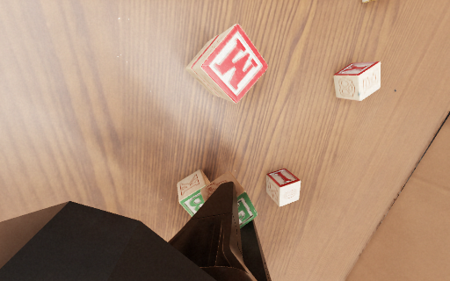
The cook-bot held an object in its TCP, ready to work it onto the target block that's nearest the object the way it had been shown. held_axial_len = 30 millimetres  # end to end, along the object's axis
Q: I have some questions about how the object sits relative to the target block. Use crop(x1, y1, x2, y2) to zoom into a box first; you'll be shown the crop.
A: crop(130, 90, 280, 240)
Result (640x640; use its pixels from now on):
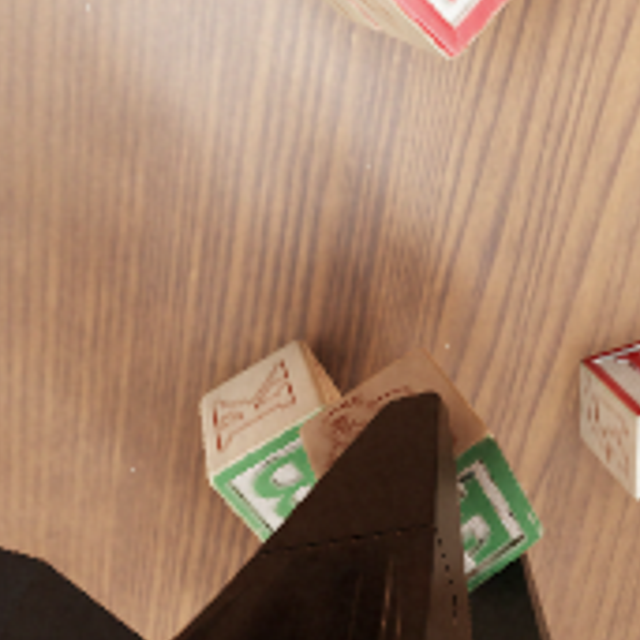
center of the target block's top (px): [300, 484]
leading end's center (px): [390, 432]
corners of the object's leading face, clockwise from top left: [294, 426], [422, 342], [475, 436], [361, 516]
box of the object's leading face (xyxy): [294, 342, 475, 516]
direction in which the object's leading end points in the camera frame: [-0.36, -0.33, 0.87]
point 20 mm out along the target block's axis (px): [319, 553]
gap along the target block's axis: 11.4 mm
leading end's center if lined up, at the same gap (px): [310, 521]
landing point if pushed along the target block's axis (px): [375, 399]

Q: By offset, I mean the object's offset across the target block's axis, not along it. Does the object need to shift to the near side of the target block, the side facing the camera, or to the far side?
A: far

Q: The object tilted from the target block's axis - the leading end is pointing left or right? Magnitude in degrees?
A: left, 3°
